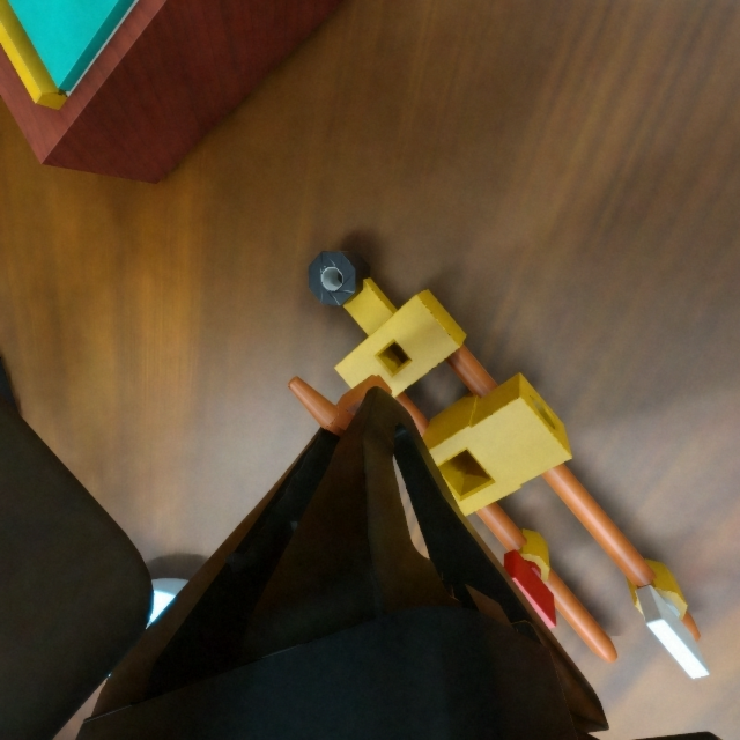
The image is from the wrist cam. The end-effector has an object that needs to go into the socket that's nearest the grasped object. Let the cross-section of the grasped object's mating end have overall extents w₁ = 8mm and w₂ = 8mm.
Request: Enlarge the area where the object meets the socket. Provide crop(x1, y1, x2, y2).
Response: crop(310, 320, 450, 460)
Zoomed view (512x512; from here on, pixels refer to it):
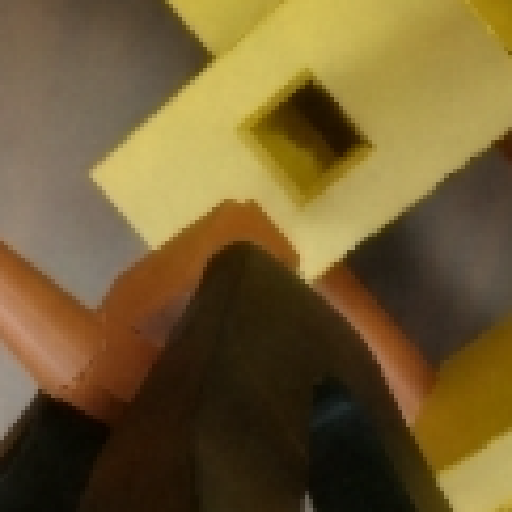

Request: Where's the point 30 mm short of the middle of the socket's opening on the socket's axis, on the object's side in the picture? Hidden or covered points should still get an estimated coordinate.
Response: x=198, y=234

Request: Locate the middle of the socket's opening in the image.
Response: x=303, y=139

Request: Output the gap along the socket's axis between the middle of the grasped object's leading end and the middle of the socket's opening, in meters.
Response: 0.006 m

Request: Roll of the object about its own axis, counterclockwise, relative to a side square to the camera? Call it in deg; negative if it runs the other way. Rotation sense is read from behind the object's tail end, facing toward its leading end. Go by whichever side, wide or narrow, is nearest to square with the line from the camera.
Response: -27.8

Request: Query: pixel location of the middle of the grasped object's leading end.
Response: x=252, y=236

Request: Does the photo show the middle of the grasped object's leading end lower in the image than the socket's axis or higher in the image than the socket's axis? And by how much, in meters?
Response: lower, 0.009 m

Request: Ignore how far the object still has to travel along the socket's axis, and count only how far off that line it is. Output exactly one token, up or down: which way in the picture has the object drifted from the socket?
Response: down

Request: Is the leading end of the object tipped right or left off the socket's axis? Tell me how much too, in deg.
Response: Can't tell exactly from this view: probably between 26.0 degrees left and 7.0 degrees right. I'd look again from closer, or from another side.

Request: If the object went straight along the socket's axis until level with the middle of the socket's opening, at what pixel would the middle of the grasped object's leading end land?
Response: x=272, y=216

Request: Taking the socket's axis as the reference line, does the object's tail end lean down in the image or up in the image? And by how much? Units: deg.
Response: Hard to tell from this view: somewhere between 12.0 degrees up and 21.0 degrees down. A closer look or another angle would help.

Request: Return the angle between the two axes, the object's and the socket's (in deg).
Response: 9.2 degrees
